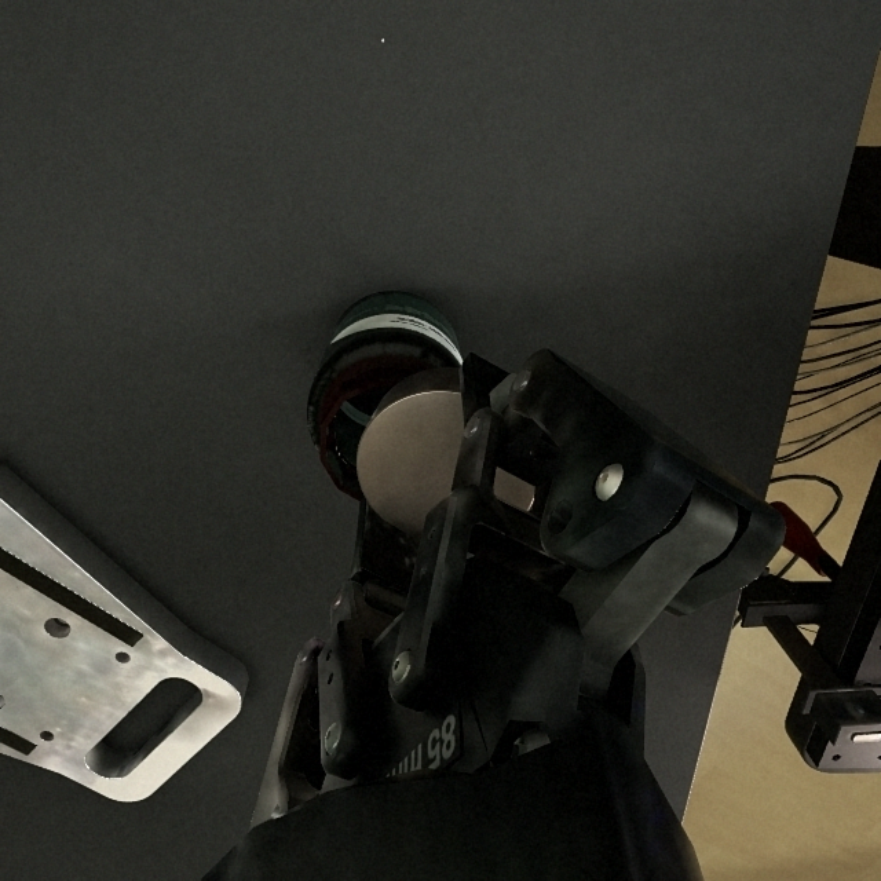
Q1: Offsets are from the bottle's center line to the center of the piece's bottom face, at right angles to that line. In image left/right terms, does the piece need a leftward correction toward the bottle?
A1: Yes
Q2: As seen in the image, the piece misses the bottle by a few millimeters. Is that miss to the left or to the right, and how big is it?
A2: To the right, 21 mm
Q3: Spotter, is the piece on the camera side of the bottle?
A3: Yes
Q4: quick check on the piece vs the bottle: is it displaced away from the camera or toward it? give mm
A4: toward the camera, 5 mm
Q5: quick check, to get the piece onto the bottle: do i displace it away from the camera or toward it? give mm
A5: away from the camera, 5 mm
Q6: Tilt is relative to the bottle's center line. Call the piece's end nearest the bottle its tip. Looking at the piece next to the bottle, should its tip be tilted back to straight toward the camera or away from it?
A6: Its tip should be tilted back away from the camera.
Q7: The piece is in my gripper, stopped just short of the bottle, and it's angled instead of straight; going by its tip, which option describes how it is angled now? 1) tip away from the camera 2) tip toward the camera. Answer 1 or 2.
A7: 2
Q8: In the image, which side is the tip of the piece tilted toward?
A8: Right
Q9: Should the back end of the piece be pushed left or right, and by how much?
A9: Right, 11°
